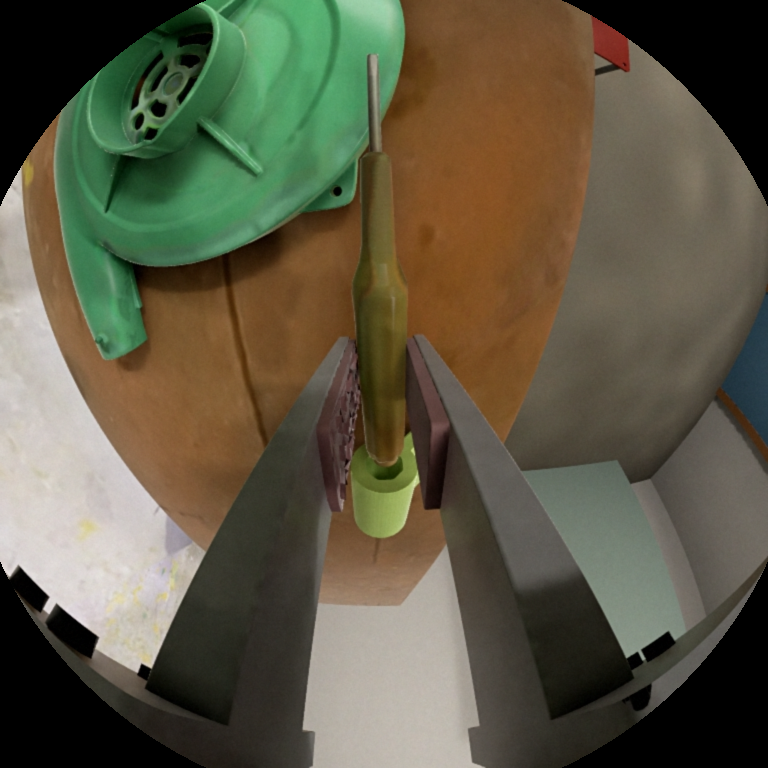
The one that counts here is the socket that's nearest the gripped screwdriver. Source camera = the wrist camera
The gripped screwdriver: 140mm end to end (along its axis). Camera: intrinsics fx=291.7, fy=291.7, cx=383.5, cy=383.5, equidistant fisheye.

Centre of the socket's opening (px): (384, 464)
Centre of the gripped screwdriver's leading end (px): (385, 460)
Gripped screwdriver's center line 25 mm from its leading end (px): (383, 411)
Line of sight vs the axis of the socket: 36°
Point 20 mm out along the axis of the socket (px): (386, 434)
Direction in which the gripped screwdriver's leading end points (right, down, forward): [0.03, 0.84, 0.54]
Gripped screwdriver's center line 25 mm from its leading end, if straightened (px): (388, 417)
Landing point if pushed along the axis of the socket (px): (384, 471)
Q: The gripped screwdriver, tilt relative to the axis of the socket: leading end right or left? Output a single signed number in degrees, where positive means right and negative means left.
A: 4
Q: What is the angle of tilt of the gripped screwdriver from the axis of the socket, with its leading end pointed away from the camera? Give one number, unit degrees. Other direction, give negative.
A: -6
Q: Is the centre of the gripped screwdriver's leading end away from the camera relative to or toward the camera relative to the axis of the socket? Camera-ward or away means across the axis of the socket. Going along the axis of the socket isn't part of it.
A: Toward
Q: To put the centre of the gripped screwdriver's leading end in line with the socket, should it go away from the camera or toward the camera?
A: Away
